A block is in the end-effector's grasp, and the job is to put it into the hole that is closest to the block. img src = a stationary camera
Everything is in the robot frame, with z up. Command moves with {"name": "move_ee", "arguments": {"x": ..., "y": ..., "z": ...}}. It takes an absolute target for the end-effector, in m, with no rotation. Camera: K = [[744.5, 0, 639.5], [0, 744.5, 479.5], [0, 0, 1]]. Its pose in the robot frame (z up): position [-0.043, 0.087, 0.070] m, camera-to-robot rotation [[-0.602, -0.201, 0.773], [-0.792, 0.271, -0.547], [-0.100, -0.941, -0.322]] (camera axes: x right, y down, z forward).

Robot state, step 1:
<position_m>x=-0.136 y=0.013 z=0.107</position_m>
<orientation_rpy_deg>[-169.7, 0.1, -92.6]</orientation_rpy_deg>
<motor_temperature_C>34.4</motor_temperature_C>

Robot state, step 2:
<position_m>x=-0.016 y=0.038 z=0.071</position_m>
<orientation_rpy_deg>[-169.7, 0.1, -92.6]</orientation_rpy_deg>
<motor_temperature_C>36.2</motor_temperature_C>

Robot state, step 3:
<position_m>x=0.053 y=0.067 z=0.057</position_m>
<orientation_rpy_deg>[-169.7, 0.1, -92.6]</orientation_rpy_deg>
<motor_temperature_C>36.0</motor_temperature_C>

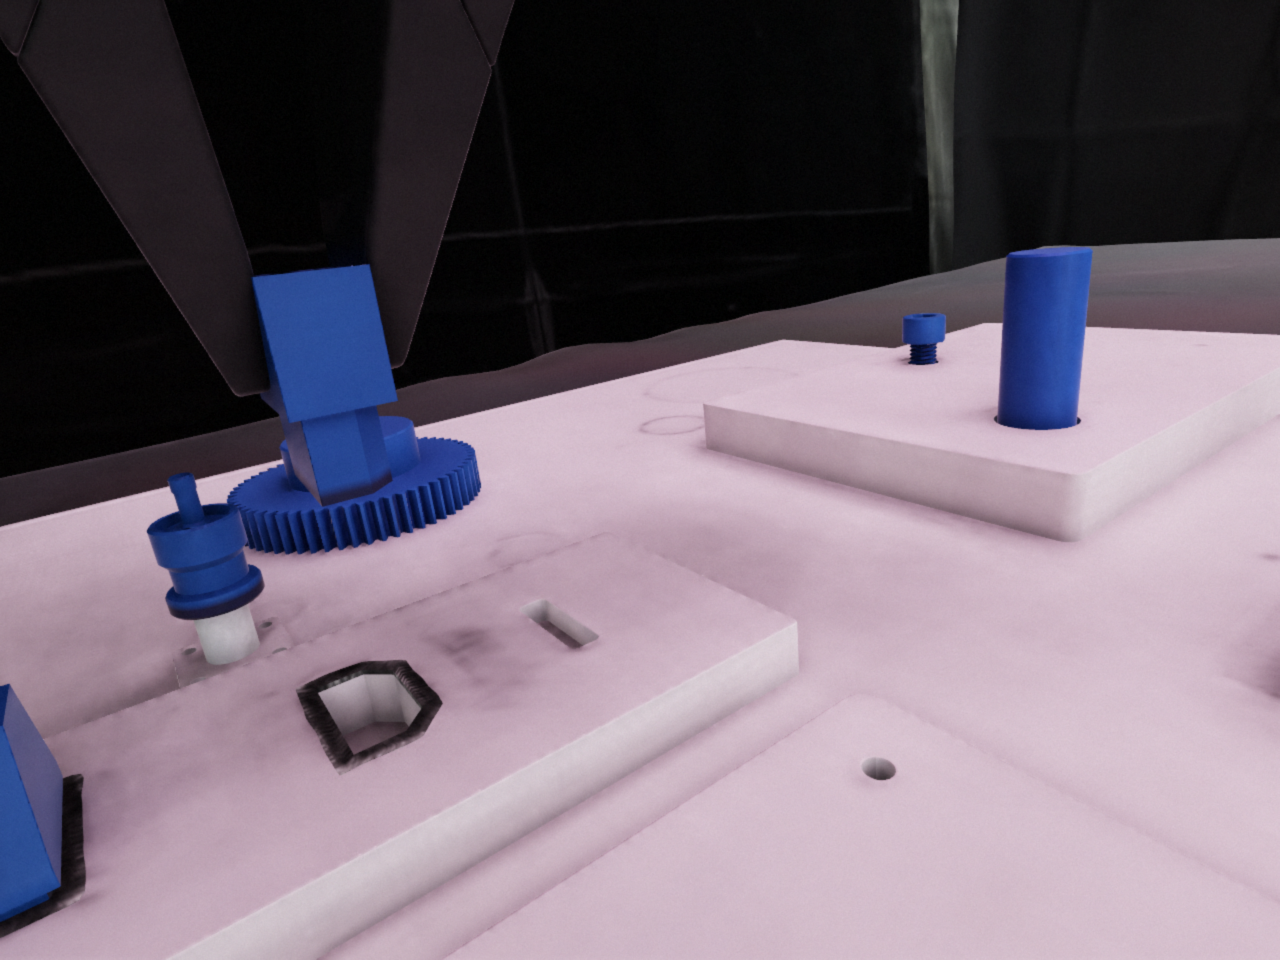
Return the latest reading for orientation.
[-169.7, 0.1, -92.6]
